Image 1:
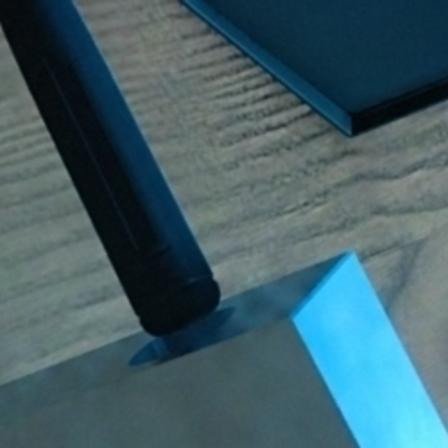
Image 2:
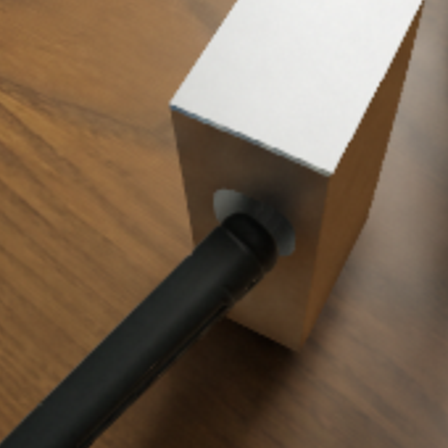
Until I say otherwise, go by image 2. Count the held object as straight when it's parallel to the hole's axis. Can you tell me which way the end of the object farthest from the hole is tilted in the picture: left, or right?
Left
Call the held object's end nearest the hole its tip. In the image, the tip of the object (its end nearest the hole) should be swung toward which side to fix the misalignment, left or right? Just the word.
left
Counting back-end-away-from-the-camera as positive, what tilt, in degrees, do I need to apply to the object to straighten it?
-14 degrees
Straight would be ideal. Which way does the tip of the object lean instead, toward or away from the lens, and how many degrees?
Toward the lens, 14°
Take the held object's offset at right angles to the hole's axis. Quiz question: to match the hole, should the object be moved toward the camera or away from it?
Away from it
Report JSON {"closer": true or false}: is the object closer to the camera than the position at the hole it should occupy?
{"closer": true}
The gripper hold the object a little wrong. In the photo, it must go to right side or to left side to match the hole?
Left side
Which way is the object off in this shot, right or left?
It's off to the right.
